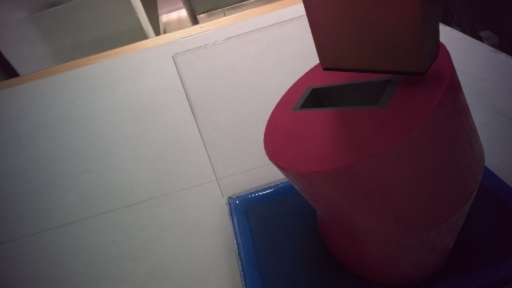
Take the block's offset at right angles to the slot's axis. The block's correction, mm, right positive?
-13.7 mm
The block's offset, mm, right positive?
13.7 mm
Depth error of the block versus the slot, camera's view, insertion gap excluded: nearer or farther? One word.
nearer
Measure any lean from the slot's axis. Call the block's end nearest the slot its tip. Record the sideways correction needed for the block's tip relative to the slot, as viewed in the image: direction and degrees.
Right, 15°
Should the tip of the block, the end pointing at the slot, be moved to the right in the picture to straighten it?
Yes
